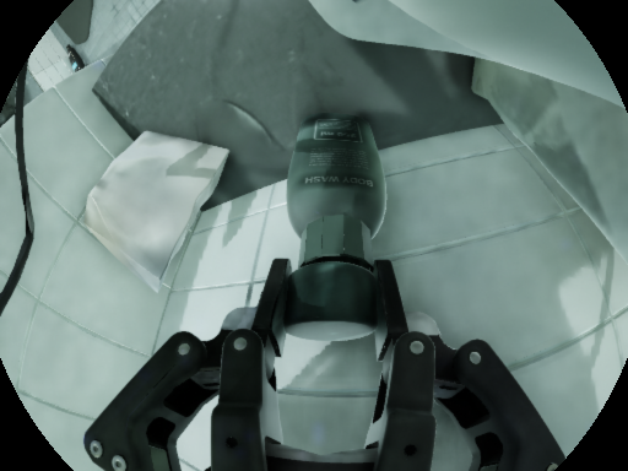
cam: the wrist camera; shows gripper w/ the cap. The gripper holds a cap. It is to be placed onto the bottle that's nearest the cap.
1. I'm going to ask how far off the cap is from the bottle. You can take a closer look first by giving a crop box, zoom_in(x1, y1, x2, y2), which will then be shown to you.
zoom_in(240, 230, 390, 380)
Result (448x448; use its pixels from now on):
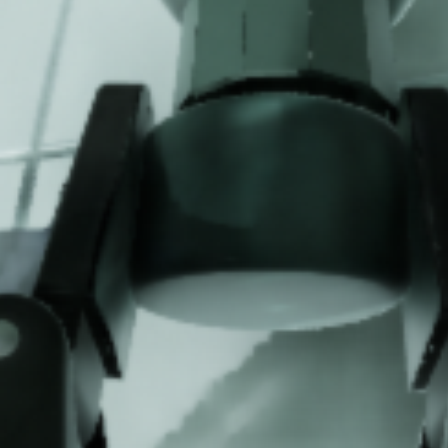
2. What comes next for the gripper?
Move the cap 1.6 mm right and 2.3 mm toward the camera. Then push it straight on.
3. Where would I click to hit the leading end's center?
(274,149)
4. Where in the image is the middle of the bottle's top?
(286,130)
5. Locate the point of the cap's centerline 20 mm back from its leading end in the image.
(271,281)
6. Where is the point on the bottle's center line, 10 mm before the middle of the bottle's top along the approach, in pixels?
(285,194)
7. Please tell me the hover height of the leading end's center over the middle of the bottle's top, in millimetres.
1.9 mm
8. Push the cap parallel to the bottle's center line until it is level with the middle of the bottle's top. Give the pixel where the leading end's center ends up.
(275,138)
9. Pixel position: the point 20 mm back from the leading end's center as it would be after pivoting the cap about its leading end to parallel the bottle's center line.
(272,282)
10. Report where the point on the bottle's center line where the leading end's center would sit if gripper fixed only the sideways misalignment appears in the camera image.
(286,142)
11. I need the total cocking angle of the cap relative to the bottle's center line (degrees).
0.7°
